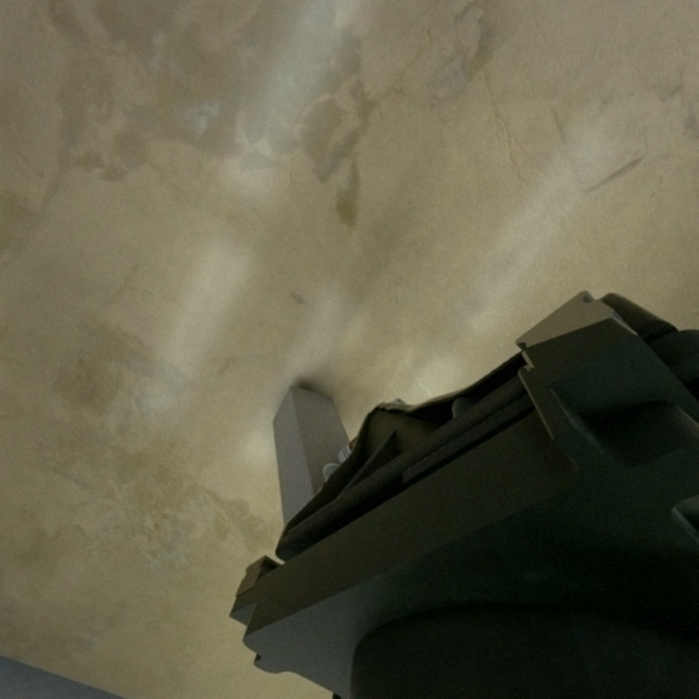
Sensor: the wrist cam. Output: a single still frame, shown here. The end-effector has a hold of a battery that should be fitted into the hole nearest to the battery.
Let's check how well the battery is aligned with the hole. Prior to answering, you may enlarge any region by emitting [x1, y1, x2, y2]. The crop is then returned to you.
[290, 410, 390, 510]
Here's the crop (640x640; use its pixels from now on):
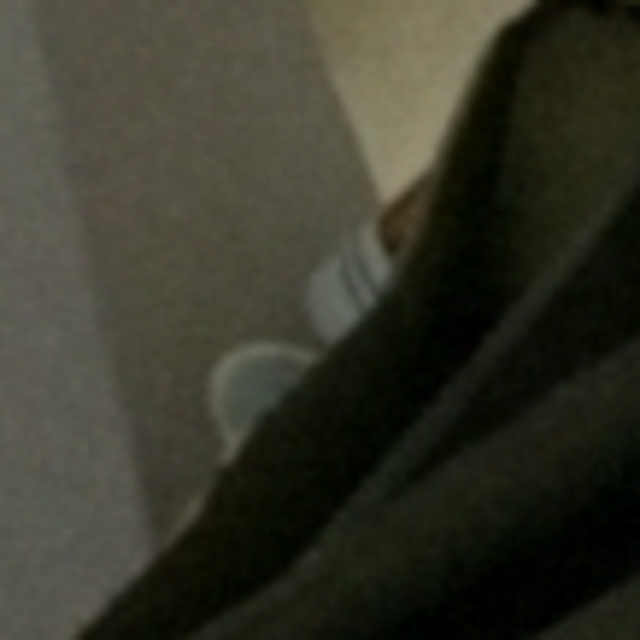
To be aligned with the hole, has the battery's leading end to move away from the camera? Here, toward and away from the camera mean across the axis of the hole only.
no
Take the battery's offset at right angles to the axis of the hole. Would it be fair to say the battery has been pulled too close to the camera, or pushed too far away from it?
pushed
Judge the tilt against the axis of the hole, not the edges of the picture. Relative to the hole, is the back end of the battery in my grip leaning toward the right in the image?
Yes
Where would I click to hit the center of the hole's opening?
[308, 426]
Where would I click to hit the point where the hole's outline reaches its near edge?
[276, 480]
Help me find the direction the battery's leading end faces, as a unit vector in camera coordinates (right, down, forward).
[-0.65, 0.71, 0.27]
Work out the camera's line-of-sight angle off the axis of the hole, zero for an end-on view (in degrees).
53.6
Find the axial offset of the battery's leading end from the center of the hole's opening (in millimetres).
5
